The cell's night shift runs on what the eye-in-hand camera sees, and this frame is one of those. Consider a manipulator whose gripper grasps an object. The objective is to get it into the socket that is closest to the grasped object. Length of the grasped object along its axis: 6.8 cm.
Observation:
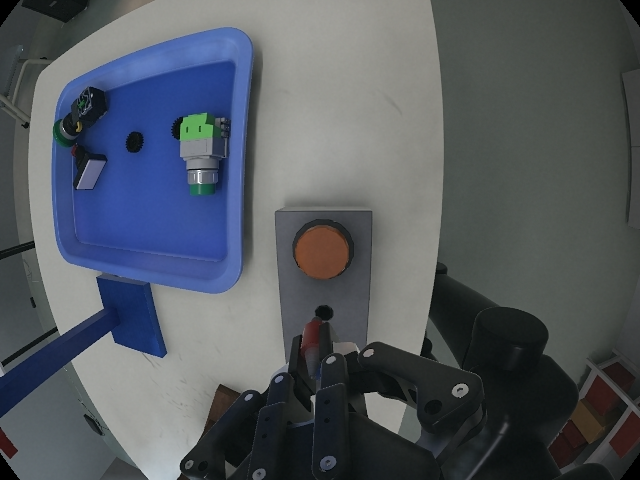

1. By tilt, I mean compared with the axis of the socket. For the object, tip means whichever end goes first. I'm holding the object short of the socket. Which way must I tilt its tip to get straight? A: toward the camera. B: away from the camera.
A
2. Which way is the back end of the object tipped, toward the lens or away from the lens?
Toward the lens
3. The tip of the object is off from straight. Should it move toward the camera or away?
toward
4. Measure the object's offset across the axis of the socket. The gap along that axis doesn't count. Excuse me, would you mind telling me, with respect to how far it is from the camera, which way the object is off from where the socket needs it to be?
Too near the camera
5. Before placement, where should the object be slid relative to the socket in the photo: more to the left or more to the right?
It should be slid more to the right.
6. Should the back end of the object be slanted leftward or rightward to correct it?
It should be slanted leftward.
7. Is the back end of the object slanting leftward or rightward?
It slants rightward.
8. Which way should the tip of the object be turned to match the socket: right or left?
Right
